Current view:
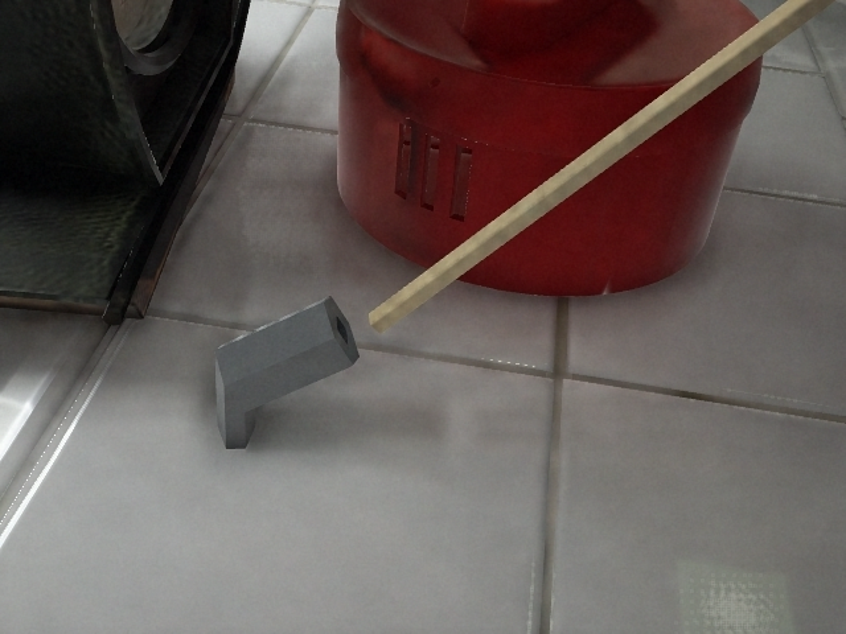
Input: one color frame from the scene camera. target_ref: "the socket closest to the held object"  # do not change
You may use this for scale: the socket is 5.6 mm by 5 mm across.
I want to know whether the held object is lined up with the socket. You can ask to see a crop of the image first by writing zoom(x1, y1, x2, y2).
zoom(260, 170, 500, 410)
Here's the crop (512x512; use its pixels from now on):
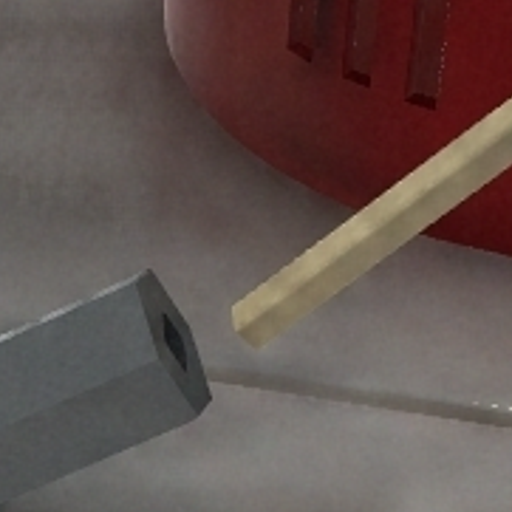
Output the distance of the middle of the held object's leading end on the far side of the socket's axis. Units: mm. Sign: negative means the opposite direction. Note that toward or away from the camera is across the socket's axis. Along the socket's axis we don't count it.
1.2
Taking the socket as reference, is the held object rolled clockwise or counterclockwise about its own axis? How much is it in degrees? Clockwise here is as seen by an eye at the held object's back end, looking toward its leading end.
Hard to tell from this view: probably between 25° clockwise and 5° counterclockwise. I'd look again from closer, or from another side.
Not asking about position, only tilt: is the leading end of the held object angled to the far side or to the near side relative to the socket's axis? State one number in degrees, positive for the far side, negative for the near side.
9
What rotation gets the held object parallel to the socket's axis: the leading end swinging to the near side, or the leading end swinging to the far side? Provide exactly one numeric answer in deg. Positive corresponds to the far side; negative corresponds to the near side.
-9
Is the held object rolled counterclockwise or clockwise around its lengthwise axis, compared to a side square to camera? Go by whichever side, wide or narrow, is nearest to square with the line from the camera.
Counterclockwise
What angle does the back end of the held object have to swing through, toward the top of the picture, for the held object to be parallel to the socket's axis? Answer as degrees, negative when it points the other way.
-12
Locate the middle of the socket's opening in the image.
[174, 342]
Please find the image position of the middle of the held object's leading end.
[245, 328]
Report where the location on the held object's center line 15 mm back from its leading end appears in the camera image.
[360, 242]
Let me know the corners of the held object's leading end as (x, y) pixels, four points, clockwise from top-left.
[231, 304], [256, 325], [259, 352], [234, 331]
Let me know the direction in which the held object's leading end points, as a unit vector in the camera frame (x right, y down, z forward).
[-0.76, 0.56, 0.32]
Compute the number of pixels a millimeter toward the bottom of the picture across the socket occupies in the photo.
10.0
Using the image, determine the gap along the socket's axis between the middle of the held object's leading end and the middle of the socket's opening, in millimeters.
6.9
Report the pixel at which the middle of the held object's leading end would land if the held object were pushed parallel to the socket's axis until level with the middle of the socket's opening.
[183, 355]
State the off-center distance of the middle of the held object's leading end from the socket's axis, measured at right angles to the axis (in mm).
2.0
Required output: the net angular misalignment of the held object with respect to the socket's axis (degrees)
15
